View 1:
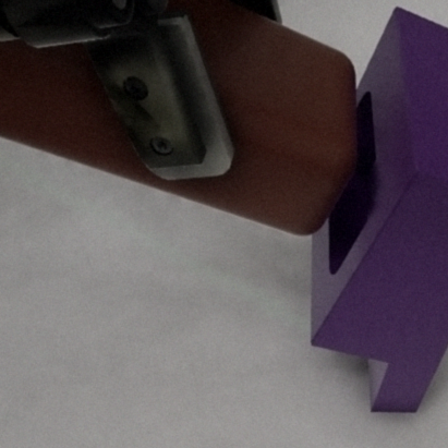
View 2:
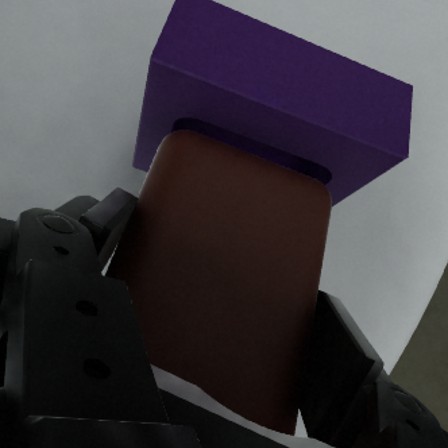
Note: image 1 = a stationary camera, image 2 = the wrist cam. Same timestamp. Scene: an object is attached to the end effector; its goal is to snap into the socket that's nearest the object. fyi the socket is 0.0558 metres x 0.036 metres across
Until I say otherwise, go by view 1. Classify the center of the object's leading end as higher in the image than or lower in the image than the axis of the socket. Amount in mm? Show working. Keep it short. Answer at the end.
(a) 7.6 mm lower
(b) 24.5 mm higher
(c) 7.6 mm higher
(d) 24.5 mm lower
Leading end at (340, 151), socket at (349, 181)
Gap along the axis ≈ 6.6 mm
Pushed straight in, it lands at (360, 157)
Its miss has a component of 25.8 px up in the image
Scale that way ≈ 3.39 px/mm
Offset = 25.8 / 3.39 = 7.6 mm
=> c

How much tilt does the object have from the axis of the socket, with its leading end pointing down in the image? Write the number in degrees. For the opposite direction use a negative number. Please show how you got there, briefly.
Leading end at (340, 151)
50 mm back along its center line: (172, 85)
If it were straight, that would be at (170, 94)
The difference has a component of 8.6 px up in the image
At about 3.84 px/mm, that's 8.6 / 3.84 = 2.2 mm
Its rear end leans asin(2.2 / 50) = 3° that way, so its leading end points down in the image
=> 3

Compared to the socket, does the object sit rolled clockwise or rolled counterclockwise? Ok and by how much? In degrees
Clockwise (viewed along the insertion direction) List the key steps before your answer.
Across its leading end, its midline runs from (321, 185) to (360, 112)
Matched to the socket, that would run from (321, 185) to (360, 113)
So it's rolled about 0°
=> 0°

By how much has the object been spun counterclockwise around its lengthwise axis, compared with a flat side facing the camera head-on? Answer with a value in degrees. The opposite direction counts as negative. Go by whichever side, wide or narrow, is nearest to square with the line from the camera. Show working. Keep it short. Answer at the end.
Across its leading end, its midline runs from (321, 185) to (360, 112)
Square to the camera, that would run from (324, 196) to (356, 103)
So it's rolled about 34° clockwise
=> -34

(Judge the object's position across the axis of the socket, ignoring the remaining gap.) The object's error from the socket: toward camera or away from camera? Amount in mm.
Toward camera, 3.5 mm.

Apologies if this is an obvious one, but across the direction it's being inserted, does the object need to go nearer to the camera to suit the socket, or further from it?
further
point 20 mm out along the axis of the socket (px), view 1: (288, 161)
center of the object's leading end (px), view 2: (243, 171)
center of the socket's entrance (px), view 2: (245, 165)
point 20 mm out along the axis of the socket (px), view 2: (231, 217)
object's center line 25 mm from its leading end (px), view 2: (223, 241)
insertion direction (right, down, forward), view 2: [0.23, -0.86, 0.45]
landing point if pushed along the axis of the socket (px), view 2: (247, 154)
